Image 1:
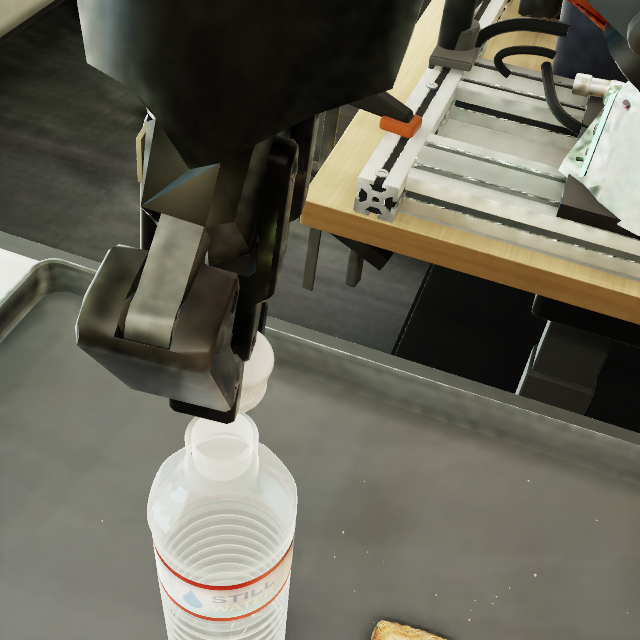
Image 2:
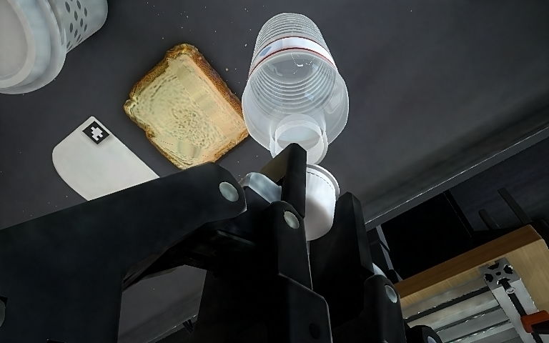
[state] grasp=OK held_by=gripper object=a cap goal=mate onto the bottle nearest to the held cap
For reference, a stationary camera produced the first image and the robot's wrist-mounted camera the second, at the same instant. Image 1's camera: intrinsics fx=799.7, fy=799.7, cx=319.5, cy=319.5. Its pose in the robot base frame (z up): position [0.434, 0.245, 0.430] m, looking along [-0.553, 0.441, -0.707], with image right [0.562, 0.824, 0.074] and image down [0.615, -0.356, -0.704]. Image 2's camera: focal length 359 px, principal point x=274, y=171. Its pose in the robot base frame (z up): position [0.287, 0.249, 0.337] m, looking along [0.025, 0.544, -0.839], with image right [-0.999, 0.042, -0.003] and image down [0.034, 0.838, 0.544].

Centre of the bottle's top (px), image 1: x=222, y=433
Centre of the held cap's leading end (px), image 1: x=226, y=379
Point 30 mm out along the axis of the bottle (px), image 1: x=221, y=379
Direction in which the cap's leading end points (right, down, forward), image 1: [-0.29, 0.59, 0.75]
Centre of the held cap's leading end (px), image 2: x=304, y=188
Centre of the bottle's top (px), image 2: x=299, y=148
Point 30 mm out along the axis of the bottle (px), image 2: x=303, y=186
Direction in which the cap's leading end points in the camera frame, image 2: [0.21, -0.63, 0.74]
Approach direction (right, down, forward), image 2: [0.00, -0.54, 0.84]
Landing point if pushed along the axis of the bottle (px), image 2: x=300, y=152
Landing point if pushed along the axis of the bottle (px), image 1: x=227, y=430
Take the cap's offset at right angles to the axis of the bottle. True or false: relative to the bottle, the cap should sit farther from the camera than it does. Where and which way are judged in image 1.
False
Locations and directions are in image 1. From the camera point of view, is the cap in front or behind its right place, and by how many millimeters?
Behind, 1 mm
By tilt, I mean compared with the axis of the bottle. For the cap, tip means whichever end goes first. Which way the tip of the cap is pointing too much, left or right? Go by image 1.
It points too much to the left.
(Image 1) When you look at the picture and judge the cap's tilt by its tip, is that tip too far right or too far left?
The tip is too far left.
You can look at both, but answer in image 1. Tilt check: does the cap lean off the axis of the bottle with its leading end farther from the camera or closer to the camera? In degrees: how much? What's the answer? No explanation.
8 degrees farther
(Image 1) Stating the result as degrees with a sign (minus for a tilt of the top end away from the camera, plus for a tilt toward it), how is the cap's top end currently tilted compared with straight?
+8°
